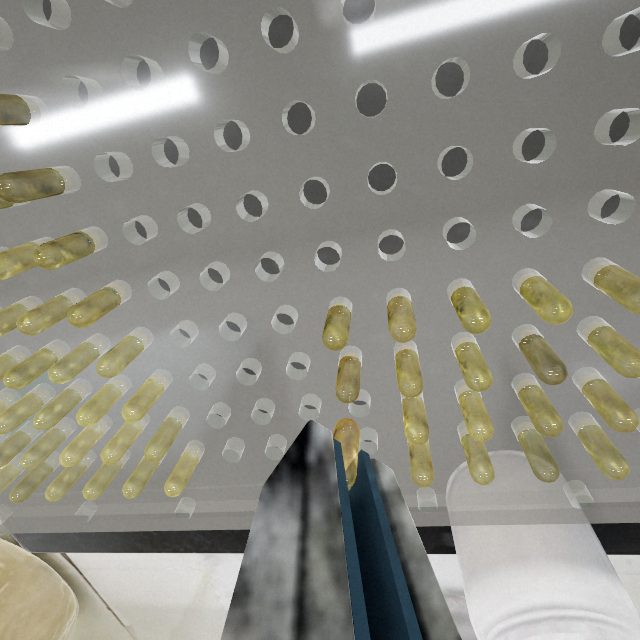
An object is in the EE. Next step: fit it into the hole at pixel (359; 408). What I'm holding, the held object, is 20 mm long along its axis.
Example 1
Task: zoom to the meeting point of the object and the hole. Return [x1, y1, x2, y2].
[240, 270, 470, 500]
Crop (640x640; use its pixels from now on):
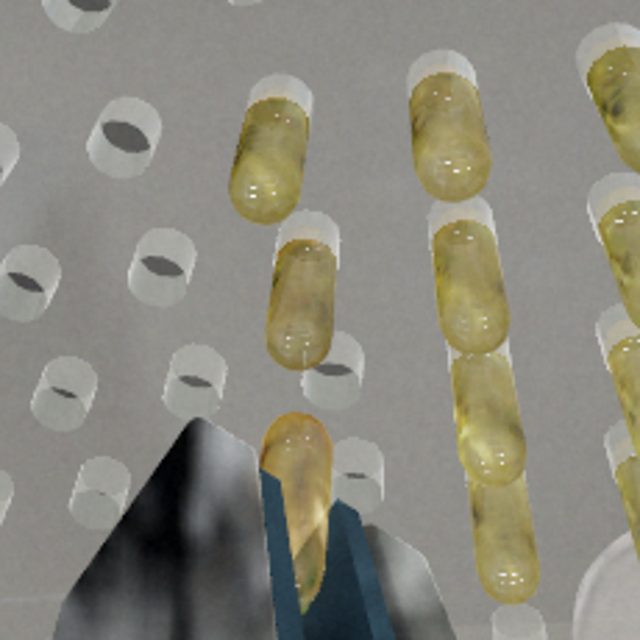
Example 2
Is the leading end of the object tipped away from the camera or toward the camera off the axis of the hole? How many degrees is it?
away, 2.5 degrees
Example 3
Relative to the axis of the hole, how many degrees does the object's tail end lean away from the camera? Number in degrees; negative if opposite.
-2.5
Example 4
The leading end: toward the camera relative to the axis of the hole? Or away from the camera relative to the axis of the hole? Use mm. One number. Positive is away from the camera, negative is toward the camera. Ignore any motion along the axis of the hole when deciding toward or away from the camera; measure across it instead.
-10.0
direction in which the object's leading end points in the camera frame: [0.13, -0.41, 0.90]
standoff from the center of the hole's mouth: 17.2 mm
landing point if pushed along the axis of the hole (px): [310, 306]
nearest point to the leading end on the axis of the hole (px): [325, 512]
